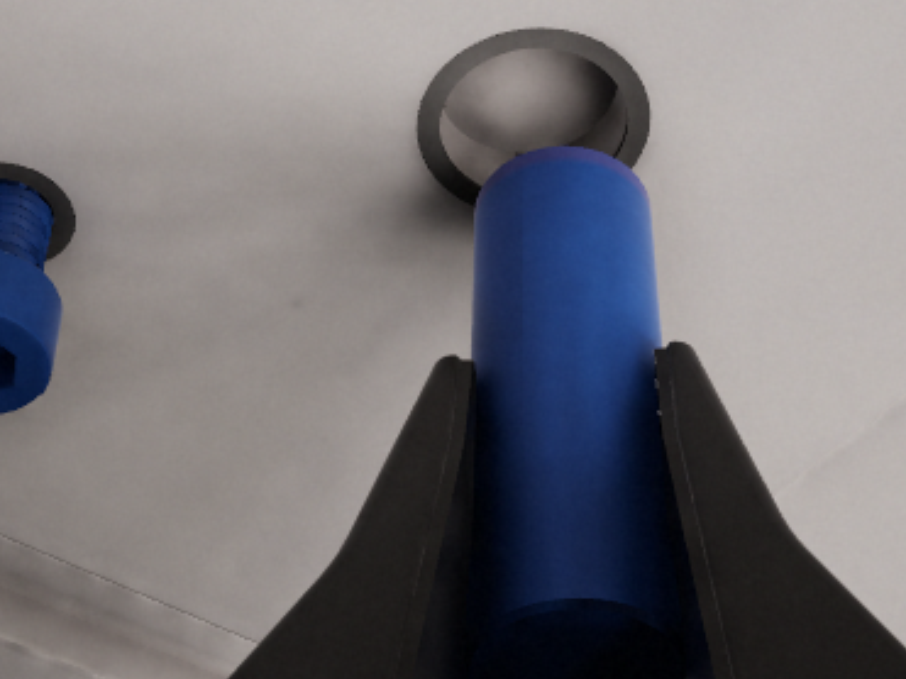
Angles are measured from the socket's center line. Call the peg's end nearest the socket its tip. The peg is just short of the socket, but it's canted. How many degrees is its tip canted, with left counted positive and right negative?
-4°

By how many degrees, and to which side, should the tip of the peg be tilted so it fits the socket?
4° to the left

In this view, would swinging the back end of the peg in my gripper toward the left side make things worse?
Yes

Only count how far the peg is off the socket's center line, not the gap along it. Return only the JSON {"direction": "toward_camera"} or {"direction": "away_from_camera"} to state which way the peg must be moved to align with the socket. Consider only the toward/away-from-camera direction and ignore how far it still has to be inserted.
{"direction": "toward_camera"}

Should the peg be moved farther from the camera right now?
No

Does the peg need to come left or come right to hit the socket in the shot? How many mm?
Left, 2 mm

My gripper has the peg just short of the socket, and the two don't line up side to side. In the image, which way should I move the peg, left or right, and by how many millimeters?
Left, 2 mm

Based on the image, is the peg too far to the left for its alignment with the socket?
No
